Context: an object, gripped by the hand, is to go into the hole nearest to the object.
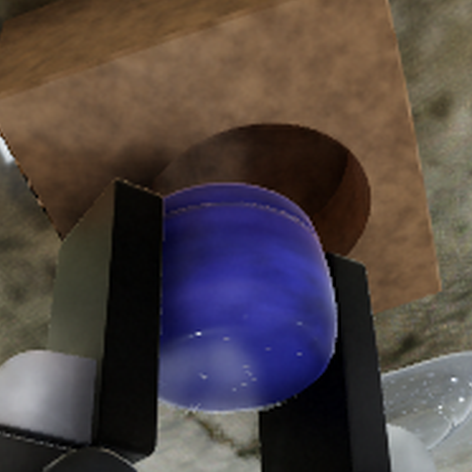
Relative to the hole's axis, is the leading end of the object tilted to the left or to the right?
right
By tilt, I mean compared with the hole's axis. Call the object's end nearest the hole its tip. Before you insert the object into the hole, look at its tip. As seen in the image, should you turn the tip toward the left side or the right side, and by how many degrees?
The left side, 4 degrees
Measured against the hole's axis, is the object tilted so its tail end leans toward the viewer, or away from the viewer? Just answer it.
away
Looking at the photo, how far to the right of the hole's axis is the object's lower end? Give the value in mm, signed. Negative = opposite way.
-7
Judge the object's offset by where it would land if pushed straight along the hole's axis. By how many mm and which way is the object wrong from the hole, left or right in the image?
7 mm left
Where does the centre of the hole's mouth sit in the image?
(258, 218)
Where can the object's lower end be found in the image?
(219, 242)
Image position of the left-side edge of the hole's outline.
(144, 241)
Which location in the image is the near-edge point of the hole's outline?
(241, 123)
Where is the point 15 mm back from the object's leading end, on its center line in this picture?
(226, 325)
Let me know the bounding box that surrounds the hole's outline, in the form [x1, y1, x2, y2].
[143, 123, 370, 298]
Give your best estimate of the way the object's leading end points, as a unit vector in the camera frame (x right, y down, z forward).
[-0.08, -0.65, 0.76]
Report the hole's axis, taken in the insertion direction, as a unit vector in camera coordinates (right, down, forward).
[-0.13, -0.52, 0.84]
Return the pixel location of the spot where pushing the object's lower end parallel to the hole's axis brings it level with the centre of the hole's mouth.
(216, 224)
